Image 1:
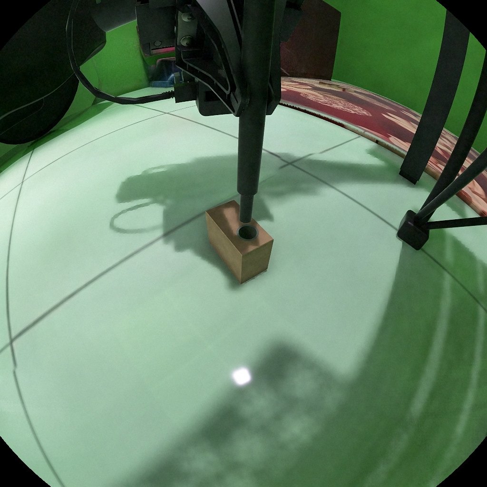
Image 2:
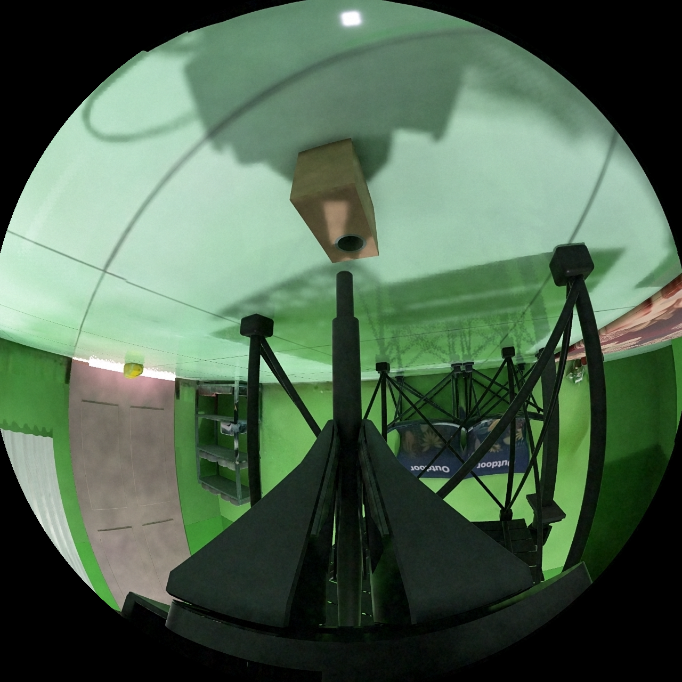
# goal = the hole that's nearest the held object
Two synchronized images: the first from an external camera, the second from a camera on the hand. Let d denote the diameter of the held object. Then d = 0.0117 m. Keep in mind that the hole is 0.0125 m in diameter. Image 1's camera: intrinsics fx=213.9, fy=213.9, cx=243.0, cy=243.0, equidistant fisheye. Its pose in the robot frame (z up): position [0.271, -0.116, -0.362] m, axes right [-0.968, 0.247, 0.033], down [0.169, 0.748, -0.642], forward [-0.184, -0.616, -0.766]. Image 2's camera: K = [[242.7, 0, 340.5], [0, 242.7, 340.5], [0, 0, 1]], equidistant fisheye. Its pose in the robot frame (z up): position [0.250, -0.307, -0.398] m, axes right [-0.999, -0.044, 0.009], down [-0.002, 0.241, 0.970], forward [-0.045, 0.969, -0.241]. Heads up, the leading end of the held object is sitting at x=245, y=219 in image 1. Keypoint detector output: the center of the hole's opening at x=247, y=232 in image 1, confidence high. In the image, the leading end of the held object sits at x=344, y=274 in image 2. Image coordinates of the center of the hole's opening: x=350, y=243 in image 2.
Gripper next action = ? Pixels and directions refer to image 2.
Move the held object 0.33 cm right and 0.29 cm towards the camera. Then guide it straight in.
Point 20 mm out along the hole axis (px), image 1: x=249, y=210
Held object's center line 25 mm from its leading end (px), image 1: x=247, y=186
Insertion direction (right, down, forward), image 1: [-0.03, 0.64, 0.77]
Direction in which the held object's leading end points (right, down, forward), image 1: [-0.04, 0.64, 0.77]
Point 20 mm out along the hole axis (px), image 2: x=351, y=279
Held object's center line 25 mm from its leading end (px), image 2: x=345, y=325
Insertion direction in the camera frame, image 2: [-0.01, -0.97, 0.24]
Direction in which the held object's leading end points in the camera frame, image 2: [-0.02, -0.97, 0.23]
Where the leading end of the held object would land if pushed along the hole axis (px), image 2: x=343, y=247
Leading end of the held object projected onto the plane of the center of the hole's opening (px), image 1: x=244, y=236
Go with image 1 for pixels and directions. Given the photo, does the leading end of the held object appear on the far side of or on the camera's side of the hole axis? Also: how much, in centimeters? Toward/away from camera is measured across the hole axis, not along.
0.39 cm to the camera's side
